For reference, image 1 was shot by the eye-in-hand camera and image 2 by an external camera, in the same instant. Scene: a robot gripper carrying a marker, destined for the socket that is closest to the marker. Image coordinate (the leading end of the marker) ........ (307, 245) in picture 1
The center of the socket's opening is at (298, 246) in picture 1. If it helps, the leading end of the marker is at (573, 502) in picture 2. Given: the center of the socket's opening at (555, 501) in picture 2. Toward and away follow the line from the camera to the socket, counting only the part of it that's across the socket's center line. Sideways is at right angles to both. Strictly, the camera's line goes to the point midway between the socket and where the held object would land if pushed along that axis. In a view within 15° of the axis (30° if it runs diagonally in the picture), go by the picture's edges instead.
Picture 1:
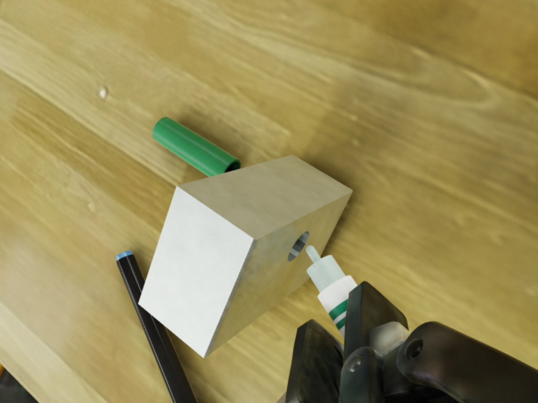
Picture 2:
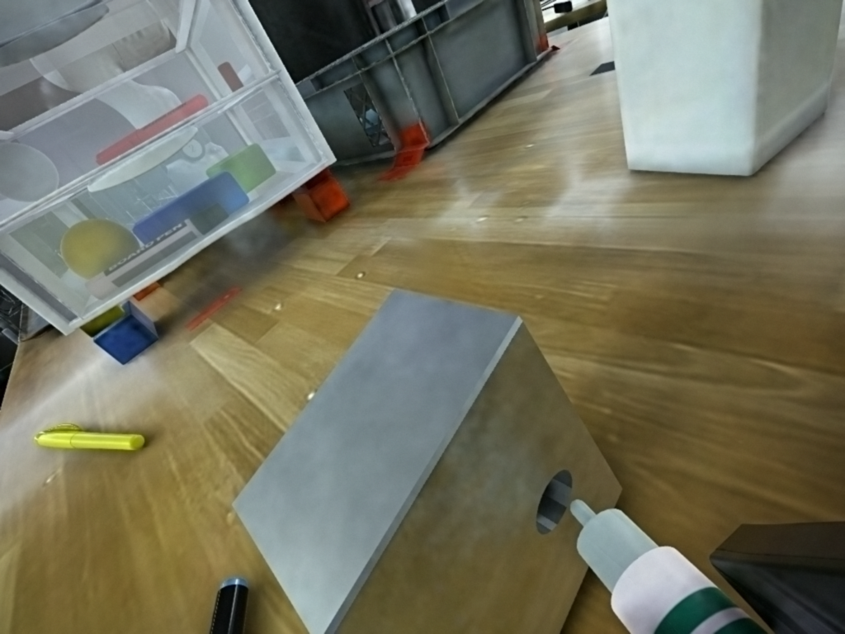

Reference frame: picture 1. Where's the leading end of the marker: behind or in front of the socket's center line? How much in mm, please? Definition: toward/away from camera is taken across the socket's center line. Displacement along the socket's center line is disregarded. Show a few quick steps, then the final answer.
Picture 1: leading end at (307, 245), socket at (298, 246)
Picture 2: leading end at (573, 502), socket at (555, 501)
Let g be the gap along the axis, d the offset away from picture 1's camera, and s the offset downward in picture 1
s ≈ -2.0 mm
In picture 1 it looks 2.7 mm out along the axis: 0.97 g + 0.26 d = 2.7
In picture 2 it looks -1.6 mm across the axis (down is positive): 0.58 d + 0.81 s = -1.6
Solving: g = 2.8 mm, d = 0.0 mm
=> 0.0 mm
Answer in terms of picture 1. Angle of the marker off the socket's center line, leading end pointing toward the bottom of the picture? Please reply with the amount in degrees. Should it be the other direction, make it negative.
-23
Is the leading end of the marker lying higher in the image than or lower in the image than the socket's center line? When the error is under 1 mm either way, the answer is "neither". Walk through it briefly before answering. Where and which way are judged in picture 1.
Leading end at (307, 245), socket at (298, 246)
Gap along the axis ≈ 2.8 mm
Pushed straight in, it lands at (301, 241)
Its miss has a component of 5.4 px toward the top of the picture
Scale that way ≈ 2.68 px/mm
Offset = 5.4 / 2.68 = 2.0 mm
=> Higher
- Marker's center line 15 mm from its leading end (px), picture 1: (329, 279)
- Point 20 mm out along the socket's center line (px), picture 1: (343, 276)
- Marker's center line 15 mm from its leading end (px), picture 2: (632, 567)
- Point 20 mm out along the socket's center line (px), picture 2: (663, 564)
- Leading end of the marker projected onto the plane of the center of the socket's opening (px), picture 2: (560, 495)
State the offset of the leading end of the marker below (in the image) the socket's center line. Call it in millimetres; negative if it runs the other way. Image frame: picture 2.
-1.6
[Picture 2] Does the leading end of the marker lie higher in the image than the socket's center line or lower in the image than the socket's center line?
Higher
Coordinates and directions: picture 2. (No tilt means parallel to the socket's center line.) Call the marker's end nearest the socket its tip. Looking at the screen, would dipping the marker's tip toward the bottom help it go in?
Yes
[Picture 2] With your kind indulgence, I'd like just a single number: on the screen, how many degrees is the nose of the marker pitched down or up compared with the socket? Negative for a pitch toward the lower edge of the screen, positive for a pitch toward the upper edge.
+17°
